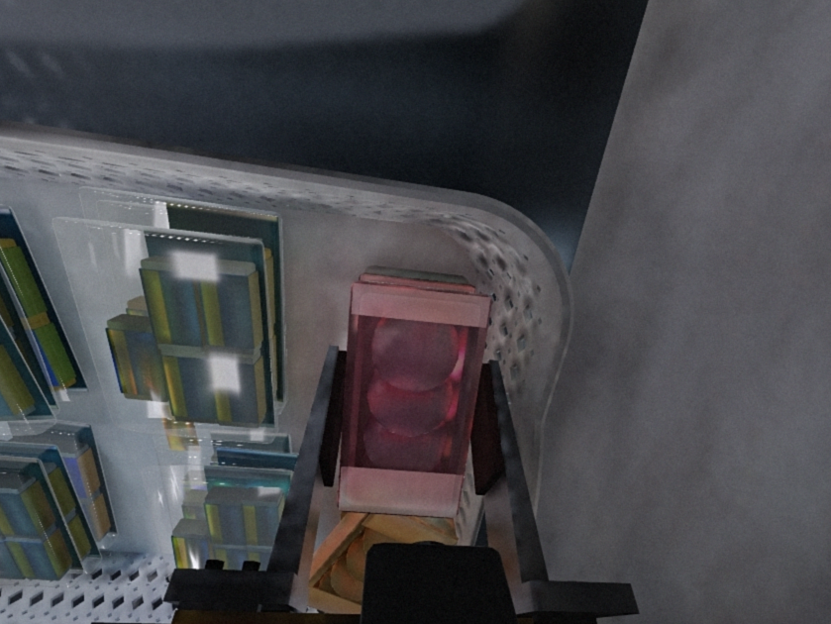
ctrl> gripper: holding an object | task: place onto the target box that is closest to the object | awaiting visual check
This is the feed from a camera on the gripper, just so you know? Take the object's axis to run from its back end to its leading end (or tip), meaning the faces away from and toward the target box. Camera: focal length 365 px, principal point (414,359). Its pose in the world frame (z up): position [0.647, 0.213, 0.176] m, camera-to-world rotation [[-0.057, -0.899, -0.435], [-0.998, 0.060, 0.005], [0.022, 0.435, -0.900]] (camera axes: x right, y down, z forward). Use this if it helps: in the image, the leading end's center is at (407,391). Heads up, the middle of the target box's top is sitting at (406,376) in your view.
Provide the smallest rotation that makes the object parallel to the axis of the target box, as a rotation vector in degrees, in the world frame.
[-2, -11, 0]

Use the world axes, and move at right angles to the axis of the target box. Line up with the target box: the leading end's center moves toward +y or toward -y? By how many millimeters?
0.4 mm +y

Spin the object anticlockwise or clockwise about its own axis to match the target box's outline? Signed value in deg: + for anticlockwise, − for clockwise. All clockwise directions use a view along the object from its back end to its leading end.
0

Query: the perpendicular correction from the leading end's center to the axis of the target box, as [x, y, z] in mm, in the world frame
[-0.2, 0.4, 0.0]

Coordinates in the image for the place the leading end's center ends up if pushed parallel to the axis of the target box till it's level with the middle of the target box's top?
(407,376)

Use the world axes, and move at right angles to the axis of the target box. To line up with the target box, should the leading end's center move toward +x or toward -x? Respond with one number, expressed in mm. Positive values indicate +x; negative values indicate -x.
-0.2

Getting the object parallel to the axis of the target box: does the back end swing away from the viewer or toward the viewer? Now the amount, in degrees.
11° away

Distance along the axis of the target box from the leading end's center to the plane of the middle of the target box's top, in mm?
14.1 mm

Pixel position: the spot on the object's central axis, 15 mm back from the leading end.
(408,404)
